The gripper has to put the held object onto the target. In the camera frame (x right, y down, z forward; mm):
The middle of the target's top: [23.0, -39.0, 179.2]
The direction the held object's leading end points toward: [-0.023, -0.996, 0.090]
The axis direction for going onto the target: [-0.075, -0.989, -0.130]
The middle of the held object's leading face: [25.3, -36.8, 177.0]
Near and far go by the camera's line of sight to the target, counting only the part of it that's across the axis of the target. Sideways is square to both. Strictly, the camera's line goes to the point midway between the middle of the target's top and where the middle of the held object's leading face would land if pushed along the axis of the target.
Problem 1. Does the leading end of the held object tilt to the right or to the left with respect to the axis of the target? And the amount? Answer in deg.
Right, 1°

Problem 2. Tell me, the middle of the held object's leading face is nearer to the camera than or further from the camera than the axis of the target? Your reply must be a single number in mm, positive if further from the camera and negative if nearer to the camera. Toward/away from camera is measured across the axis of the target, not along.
-2.2

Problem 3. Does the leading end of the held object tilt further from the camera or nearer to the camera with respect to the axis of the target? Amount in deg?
Further, 13°

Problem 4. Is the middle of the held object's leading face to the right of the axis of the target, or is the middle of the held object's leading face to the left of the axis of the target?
Right
